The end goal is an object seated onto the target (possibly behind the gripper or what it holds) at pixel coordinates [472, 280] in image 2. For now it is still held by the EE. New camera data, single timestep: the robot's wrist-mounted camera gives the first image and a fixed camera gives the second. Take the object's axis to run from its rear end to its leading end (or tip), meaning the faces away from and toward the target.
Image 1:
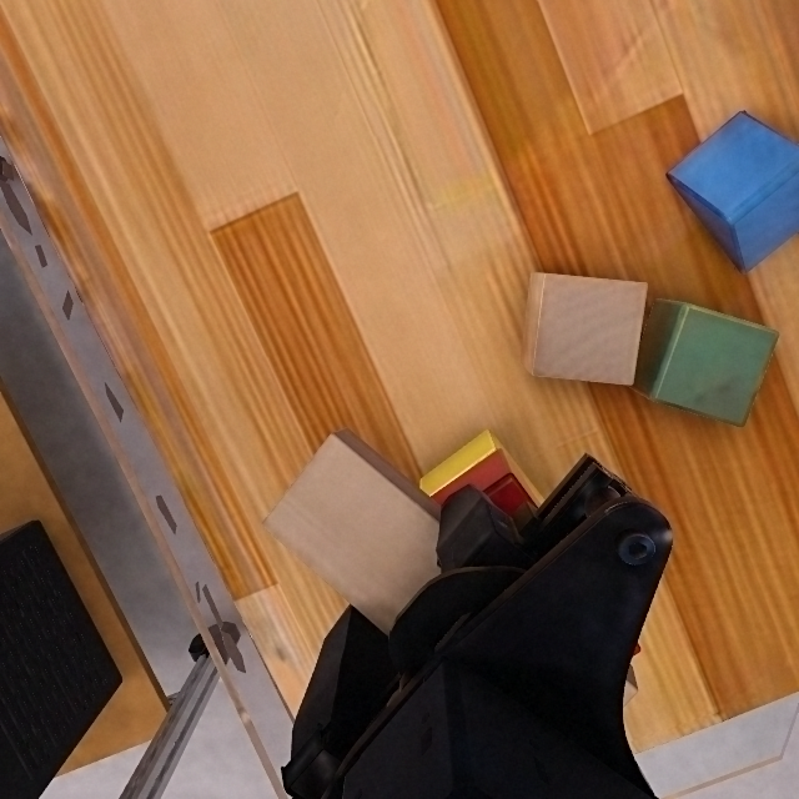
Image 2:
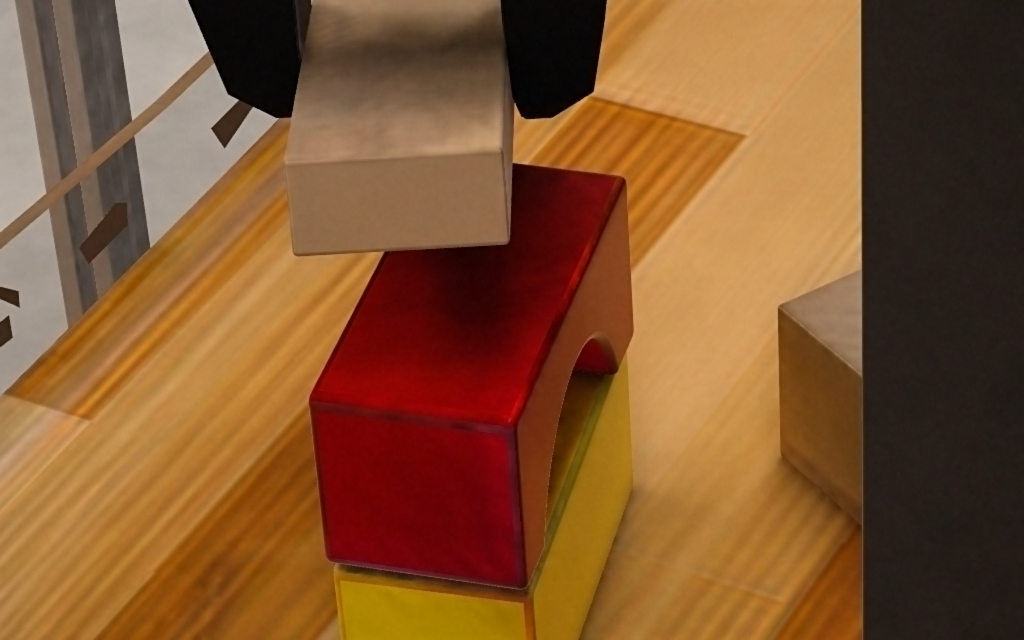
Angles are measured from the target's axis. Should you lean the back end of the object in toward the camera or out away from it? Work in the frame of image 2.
toward

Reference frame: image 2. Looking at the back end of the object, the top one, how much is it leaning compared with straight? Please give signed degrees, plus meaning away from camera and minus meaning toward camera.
+12°

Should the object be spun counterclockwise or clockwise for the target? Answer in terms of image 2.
Clockwise

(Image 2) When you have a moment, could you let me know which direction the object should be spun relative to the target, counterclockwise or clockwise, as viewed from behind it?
Clockwise

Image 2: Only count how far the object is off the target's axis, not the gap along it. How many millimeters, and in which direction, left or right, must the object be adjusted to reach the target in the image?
6.4 mm, right

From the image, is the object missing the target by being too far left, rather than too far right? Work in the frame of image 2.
Yes

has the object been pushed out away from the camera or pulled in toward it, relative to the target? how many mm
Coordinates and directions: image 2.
pushed out away from the camera, 22.5 mm

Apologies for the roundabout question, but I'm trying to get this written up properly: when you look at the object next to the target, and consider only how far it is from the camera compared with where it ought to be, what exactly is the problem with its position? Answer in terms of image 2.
It's too far from the camera

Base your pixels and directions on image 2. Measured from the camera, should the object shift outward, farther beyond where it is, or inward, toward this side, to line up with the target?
Inward
